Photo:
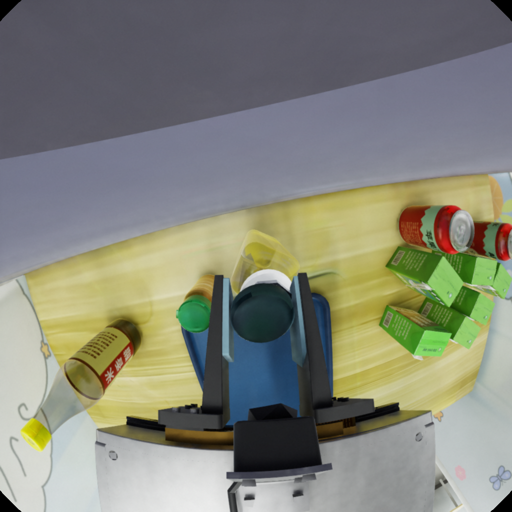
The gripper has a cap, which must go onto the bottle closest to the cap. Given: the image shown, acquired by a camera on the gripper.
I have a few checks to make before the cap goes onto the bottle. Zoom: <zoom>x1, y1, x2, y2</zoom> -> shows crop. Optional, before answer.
<zoom>210, 280, 310, 380</zoom>
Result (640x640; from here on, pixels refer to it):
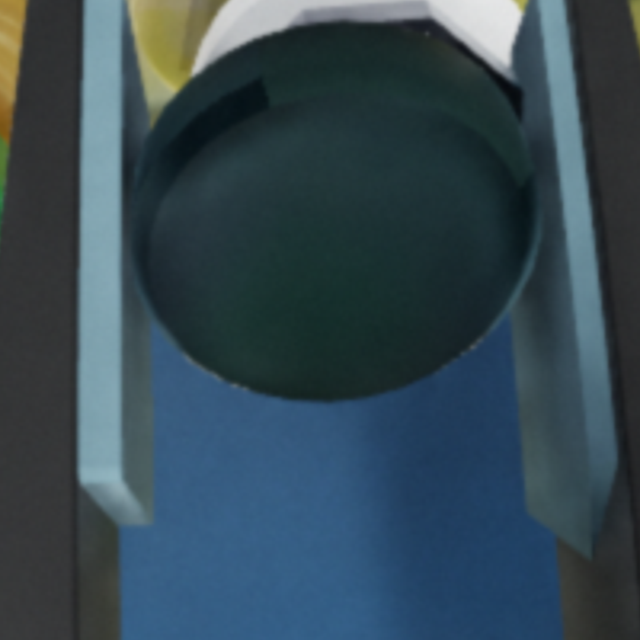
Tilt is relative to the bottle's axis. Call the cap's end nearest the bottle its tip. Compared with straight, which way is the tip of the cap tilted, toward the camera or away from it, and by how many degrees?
Toward the camera, 9°
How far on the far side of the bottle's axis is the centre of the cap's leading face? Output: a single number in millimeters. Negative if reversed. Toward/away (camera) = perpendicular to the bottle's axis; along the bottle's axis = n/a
0.2
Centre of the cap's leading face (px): [331, 195]
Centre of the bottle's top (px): [378, 166]
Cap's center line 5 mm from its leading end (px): [335, 229]
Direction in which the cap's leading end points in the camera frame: [-0.04, -0.32, 0.95]
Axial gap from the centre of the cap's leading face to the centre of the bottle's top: 4.2 mm
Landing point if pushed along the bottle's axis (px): [329, 176]
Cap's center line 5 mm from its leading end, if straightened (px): [334, 220]
